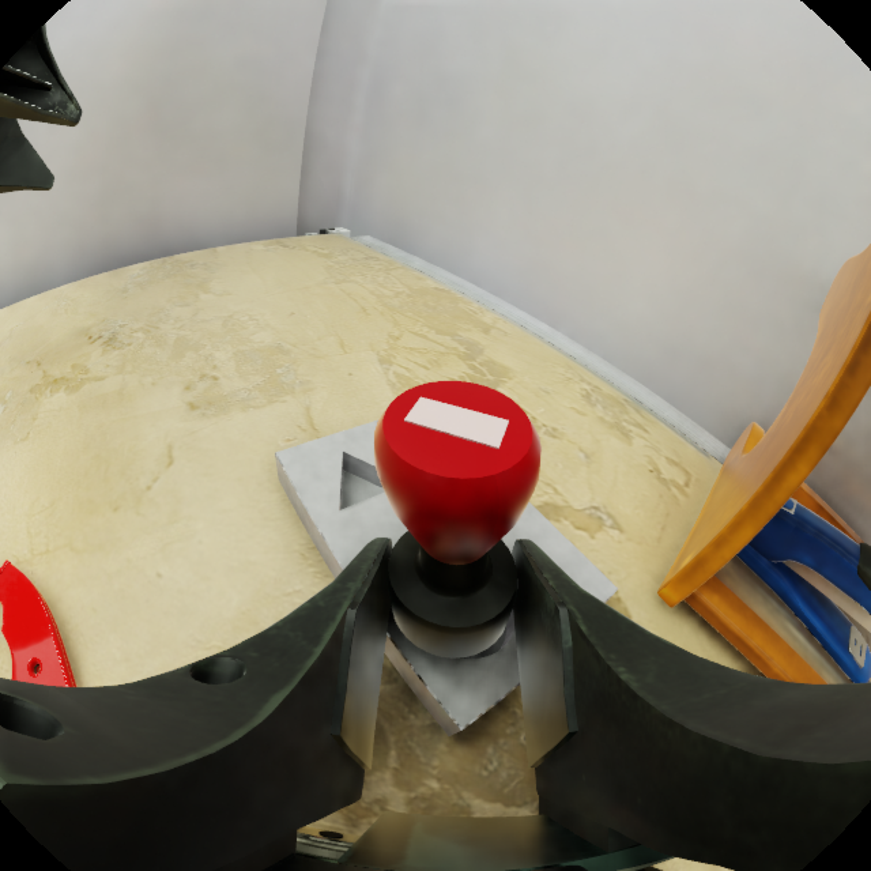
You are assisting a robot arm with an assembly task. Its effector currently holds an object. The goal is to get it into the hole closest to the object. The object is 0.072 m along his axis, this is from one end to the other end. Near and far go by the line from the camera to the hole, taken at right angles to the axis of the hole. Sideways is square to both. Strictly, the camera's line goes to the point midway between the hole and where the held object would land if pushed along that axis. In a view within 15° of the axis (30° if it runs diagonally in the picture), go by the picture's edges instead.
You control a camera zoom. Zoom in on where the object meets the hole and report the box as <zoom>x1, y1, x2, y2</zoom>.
<zoom>300, 340, 700, 740</zoom>
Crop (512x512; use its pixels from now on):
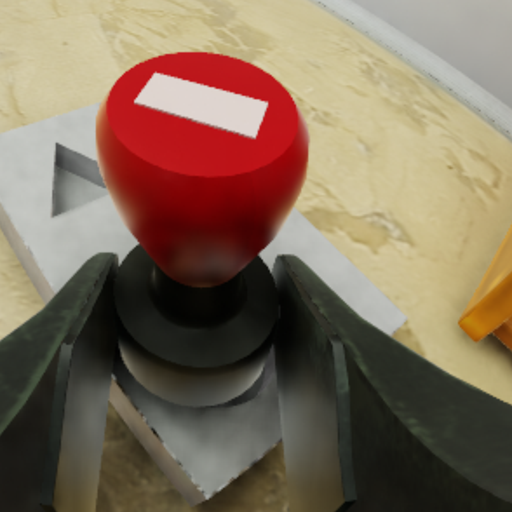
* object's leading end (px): (192, 337)
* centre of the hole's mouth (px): (208, 337)
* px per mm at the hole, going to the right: 3.8
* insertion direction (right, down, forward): [-0.18, 0.75, 0.63]
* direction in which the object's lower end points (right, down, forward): [0.03, 0.78, 0.62]
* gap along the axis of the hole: 4.9 mm
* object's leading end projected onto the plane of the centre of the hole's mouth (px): (188, 345)
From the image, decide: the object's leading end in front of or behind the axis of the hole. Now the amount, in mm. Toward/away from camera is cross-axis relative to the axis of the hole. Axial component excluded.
in front, 4.8 mm
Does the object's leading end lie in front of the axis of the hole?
yes
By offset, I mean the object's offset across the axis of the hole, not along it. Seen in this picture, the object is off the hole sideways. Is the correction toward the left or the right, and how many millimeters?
Toward the right, 3.6 mm
